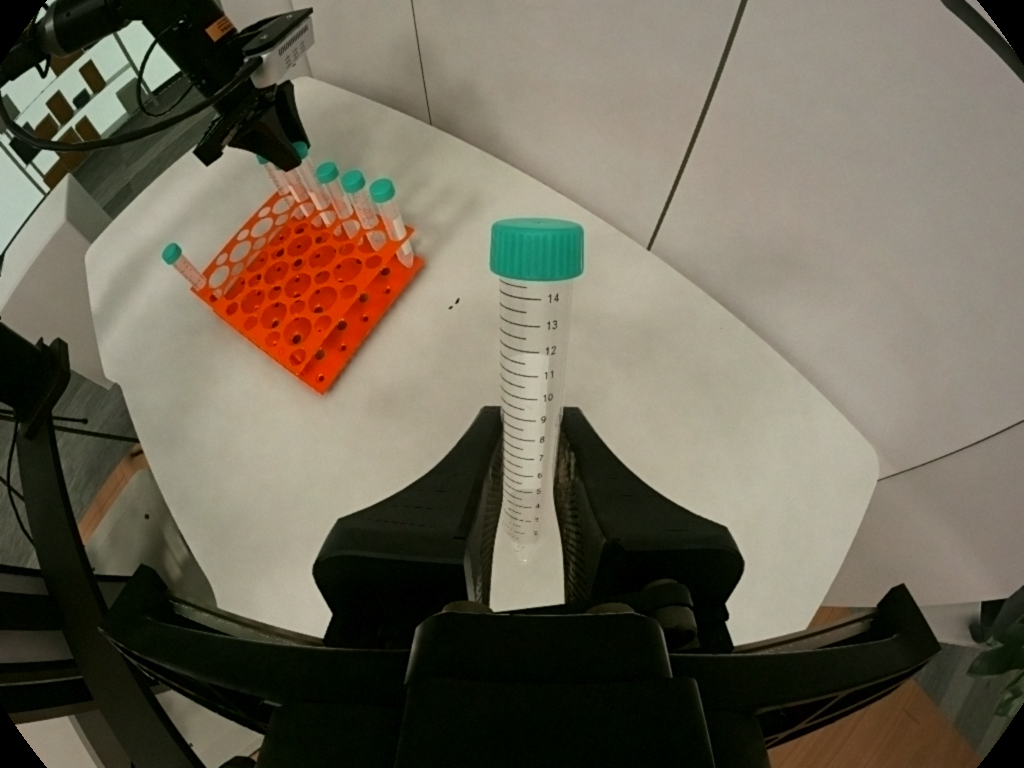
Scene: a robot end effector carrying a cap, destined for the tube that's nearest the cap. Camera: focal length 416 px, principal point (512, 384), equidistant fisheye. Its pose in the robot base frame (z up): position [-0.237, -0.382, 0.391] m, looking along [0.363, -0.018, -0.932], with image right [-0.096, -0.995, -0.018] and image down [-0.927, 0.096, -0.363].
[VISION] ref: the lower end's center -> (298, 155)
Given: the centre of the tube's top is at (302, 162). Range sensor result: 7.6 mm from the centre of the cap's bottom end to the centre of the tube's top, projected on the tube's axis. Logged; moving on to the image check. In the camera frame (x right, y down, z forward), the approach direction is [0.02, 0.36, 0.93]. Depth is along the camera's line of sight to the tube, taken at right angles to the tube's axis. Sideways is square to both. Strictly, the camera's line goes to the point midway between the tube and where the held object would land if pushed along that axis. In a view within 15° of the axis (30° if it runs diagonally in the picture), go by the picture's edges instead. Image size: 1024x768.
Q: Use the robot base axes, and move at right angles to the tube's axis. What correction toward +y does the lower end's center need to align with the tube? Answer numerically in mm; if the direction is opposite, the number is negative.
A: -2.8

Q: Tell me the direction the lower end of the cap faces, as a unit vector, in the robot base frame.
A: [0.00, 0.18, -0.98]

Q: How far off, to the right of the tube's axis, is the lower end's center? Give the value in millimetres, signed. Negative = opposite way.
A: -1.0

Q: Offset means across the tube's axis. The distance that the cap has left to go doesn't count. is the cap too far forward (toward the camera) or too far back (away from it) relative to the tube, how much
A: too far back, 4.2 mm

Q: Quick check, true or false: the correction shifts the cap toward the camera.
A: True

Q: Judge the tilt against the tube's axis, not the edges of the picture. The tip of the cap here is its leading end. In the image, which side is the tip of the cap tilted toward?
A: Left

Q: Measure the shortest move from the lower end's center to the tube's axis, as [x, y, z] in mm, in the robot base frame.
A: [-3.3, -2.8, 0.0]

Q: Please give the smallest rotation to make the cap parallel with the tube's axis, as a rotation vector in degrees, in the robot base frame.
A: [-10, 0, 0]

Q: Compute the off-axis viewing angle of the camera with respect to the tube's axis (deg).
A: 59.5

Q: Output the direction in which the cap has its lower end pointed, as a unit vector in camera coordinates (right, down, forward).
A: [-0.16, 0.38, 0.91]

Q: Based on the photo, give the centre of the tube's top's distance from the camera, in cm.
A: 44.0 cm

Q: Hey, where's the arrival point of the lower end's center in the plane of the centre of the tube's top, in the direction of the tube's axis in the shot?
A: (300, 160)

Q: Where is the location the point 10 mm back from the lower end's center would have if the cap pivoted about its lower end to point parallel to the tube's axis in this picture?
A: (294, 147)

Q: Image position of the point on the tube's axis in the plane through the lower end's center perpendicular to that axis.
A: (299, 156)
